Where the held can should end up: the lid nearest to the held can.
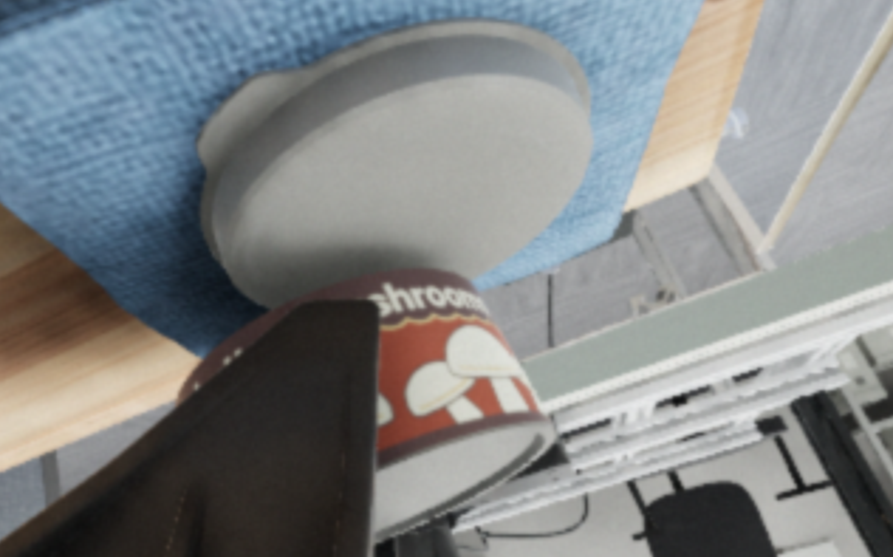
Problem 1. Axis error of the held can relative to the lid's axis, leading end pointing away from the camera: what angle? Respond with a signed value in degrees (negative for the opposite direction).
+2
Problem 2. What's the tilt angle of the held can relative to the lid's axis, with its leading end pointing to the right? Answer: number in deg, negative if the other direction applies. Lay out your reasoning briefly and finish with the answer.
Leading end at (333, 371)
30 mm back along its center line: (391, 507)
If it were straight, that would be at (374, 515)
The difference has a component of 19.1 px to the right
At about 5.34 px/mm, that's 19.1 / 5.34 = 3.6 mm
Its rear end leans asin(3.6 / 30) = 7° that way, so its leading end points to the left
Answer: -7
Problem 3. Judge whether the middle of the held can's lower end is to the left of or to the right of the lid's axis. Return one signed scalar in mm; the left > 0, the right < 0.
+20.9
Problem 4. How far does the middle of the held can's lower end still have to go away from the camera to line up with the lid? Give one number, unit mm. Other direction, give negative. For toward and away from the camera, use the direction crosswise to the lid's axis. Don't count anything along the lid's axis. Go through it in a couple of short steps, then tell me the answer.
Leading end at (333, 371), lid at (408, 229)
Gap along the axis ≈ 10.2 mm
Pushed straight on, it lands at (320, 327)
Its miss has a component of 64.4 px further from the camera
Scale that way ≈ 2.44 px/mm
Offset = 64.4 / 2.44 = 26.4 mm
Answer: -26.4
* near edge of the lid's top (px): (390, 96)
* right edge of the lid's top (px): (593, 167)
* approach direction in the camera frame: [-0.25, -0.90, 0.34]
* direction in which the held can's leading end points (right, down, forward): [-0.36, -0.85, 0.39]
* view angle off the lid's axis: 60°
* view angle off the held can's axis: 67°
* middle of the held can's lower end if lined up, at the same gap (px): (426, 281)
